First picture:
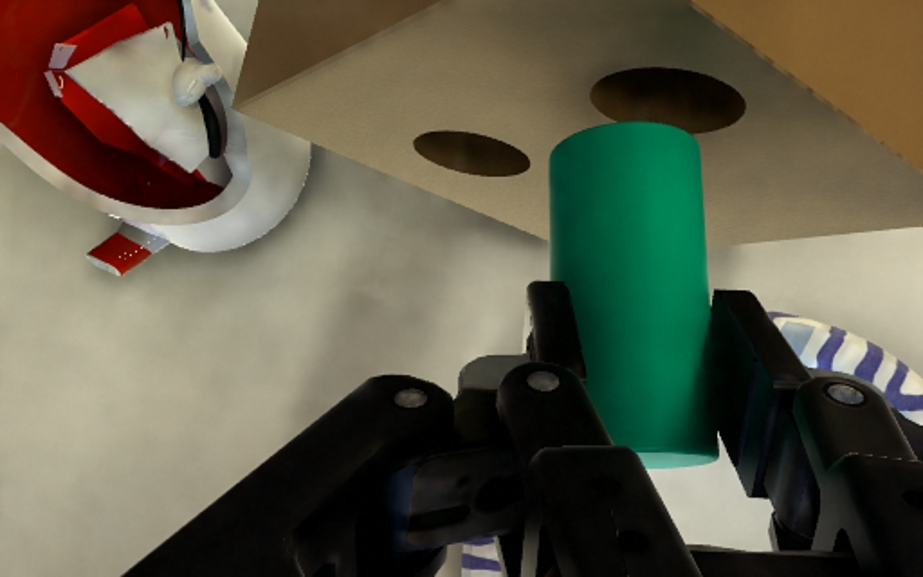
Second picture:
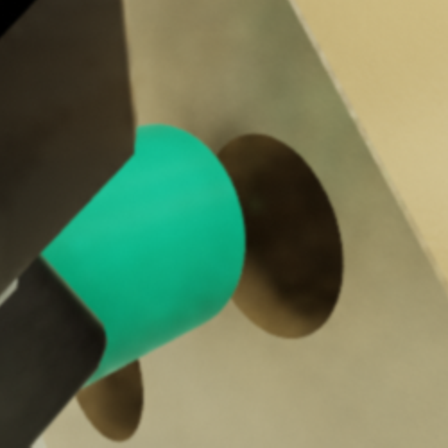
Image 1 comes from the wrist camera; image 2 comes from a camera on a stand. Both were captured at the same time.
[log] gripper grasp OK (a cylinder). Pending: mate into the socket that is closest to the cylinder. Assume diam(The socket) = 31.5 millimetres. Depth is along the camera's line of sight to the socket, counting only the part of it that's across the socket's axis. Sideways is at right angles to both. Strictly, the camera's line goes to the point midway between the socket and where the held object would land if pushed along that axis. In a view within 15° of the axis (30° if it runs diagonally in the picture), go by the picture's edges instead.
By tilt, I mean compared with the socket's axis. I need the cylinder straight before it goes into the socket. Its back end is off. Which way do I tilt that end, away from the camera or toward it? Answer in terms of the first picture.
Away from the camera.

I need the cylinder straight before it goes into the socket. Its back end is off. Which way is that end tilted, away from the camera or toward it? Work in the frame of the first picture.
Toward the camera.

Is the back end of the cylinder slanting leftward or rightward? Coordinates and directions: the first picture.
It slants rightward.

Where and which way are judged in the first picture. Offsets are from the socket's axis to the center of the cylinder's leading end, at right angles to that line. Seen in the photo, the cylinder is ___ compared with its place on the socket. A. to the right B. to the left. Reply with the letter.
B

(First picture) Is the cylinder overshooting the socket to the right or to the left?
left

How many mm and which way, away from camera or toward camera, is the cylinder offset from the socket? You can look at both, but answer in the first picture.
3.2 mm toward the camera.

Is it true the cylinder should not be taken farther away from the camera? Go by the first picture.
No
